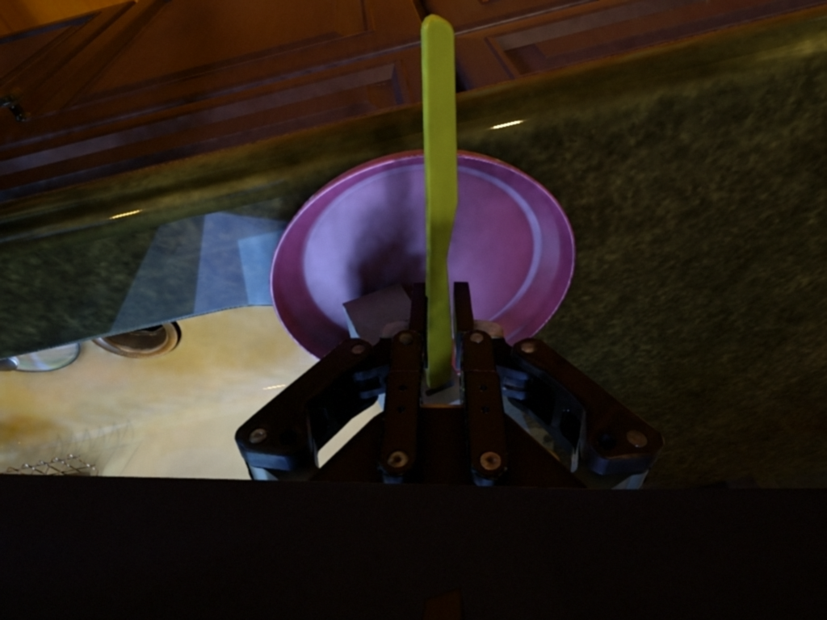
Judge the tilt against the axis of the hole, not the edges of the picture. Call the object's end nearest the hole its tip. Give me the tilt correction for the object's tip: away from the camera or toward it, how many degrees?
Away from the camera, 7°

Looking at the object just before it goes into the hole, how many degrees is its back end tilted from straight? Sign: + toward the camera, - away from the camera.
-7°

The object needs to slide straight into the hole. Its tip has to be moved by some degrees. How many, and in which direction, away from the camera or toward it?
7 degrees, away from the camera.

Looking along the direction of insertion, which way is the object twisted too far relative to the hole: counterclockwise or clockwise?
counterclockwise

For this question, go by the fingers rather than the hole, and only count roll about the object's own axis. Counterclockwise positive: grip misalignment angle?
+34°

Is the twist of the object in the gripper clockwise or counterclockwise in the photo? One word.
counterclockwise

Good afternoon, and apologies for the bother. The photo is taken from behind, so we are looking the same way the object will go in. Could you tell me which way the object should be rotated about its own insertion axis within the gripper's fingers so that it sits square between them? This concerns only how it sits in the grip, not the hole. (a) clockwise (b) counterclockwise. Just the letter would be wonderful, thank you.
a

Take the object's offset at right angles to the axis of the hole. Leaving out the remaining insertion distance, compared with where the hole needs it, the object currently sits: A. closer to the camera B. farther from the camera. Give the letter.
B

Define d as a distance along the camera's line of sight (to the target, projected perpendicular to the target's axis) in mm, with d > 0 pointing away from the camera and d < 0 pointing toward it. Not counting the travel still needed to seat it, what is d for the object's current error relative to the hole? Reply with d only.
1.7
